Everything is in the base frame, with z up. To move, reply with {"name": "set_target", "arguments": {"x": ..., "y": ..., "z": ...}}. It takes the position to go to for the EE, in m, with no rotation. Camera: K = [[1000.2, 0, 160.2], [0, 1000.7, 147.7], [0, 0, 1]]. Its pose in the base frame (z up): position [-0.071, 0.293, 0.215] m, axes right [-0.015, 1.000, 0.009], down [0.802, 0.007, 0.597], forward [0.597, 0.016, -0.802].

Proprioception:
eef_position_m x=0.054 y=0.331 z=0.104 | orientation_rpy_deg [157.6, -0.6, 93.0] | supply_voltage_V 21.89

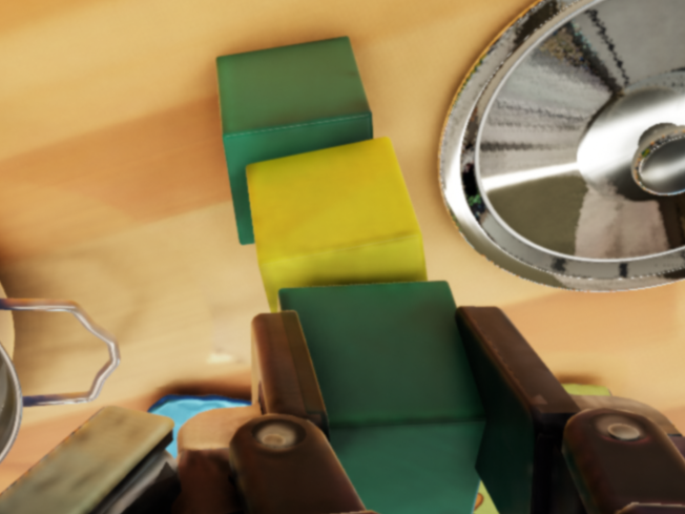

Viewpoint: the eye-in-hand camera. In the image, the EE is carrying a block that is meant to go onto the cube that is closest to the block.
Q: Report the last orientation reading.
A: [157.6, -0.6, 93.0]

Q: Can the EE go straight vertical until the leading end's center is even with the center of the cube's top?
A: {"name": "set_target", "arguments": {"x": 0.054, "y": 0.331, "z": 0.099}}
